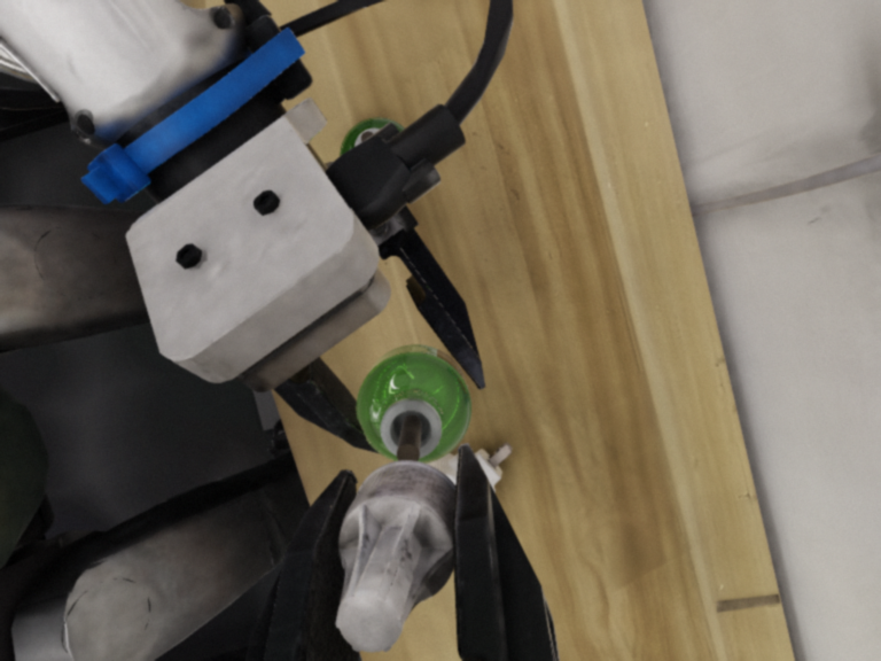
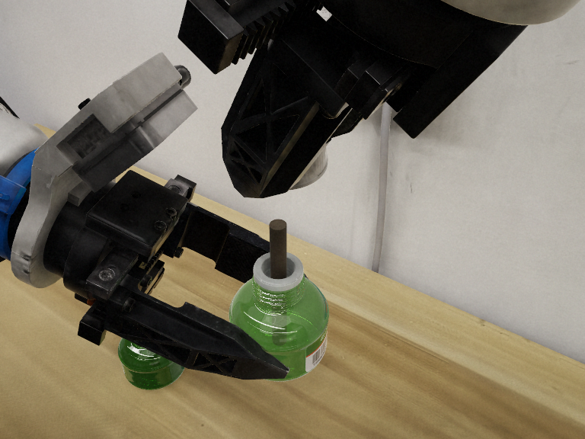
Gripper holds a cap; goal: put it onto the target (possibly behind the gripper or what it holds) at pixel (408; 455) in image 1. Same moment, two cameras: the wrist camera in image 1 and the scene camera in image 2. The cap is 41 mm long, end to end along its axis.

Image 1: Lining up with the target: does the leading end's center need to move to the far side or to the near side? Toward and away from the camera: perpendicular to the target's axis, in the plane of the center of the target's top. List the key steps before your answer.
Image 1: leading end at (409, 513), target at (408, 455)
Image 2: leading end at (288, 164), target at (278, 224)
Let g be the gap along the axis, d the offset away from image 1's camera, and s the offset to the right in image 1
s ≈ 2.0 mm
In image 1 it looks 14.1 mm out along the axis: 0.34 g + 0.94 d - 0.02 s = 14.1
In image 2 it looks 21.2 mm out along the axis: 0.78 g - 0.53 d + 0.33 s = 21.2
Solving: g = 29.3 mm, d = 4.4 mm
Final answer: near side
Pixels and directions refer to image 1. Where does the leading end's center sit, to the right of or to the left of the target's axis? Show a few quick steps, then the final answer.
Leading end at (409, 513), target at (408, 455)
Gap along the axis ≈ 29.2 mm
Pushed straight on, it lands at (413, 469)
Its miss has a component of 6.5 px right
Scale that way ≈ 3.32 px/mm
Offset = 6.5 / 3.32 = 2.0 mm
Final answer: right
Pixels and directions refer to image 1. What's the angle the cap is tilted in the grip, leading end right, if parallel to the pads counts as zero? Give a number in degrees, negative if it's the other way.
1
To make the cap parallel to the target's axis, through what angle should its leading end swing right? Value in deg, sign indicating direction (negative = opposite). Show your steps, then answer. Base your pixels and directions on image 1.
Leading end at (409, 513)
30 mm back along its center line: (382, 587)
If it were straight, that would be at (404, 584)
The difference has a component of 21.9 px left
At about 5.14 px/mm, that's 21.9 / 5.14 = 4.3 mm
Its back end leans asin(4.3 / 30) = 8° that way, so its leading end points right
Final answer: -8
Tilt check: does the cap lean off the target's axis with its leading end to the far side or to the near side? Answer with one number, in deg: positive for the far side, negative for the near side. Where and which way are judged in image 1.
-3
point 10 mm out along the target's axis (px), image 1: (406, 467)
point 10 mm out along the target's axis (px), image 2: (277, 203)
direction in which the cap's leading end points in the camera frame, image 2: [0.08, 0.71, 0.70]
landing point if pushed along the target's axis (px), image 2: (288, 228)
